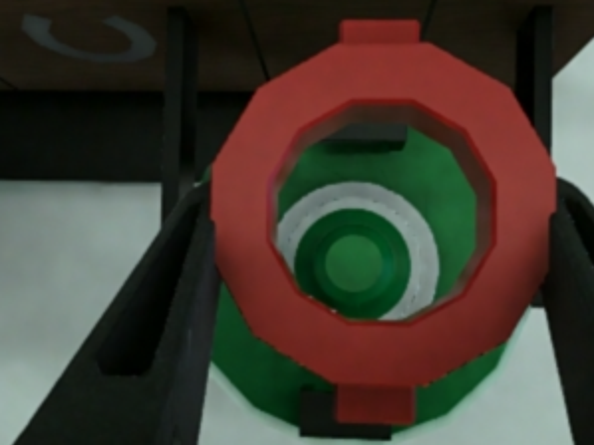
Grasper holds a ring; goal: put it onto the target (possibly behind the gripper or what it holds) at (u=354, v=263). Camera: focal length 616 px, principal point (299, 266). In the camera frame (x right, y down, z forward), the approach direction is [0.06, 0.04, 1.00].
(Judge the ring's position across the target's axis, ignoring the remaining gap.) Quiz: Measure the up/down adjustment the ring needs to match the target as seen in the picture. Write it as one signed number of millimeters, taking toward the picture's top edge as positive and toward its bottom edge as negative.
-7.4 mm

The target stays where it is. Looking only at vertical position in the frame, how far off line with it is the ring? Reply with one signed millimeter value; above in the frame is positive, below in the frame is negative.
+7.4 mm

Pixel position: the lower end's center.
(375, 220)

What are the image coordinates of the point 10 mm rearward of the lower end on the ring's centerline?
(379, 214)

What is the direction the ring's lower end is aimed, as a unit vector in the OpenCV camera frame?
[0.06, 0.05, 1.00]

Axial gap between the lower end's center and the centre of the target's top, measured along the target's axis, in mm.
Hard to tell when looking along the axis: about 16 to 33 mm. A look from the side would settle it.

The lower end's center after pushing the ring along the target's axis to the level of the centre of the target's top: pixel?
(369, 233)
